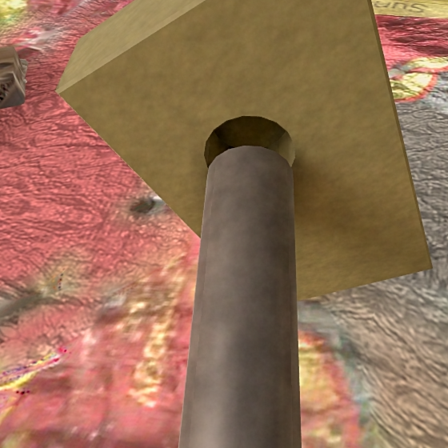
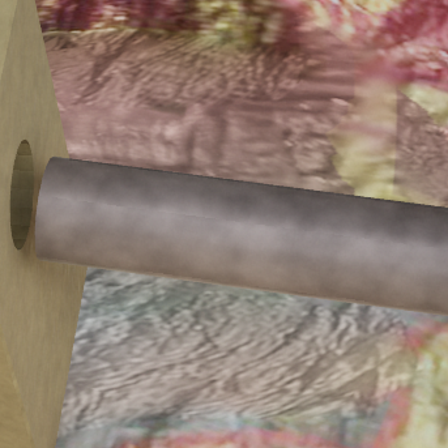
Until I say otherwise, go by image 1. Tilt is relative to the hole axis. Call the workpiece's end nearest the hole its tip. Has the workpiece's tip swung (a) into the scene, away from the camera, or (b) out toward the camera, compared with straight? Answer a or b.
b
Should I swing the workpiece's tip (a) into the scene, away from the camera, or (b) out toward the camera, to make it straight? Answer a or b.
a
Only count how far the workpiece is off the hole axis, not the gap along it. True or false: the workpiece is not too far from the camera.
False
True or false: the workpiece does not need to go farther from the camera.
True
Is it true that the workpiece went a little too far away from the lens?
Yes
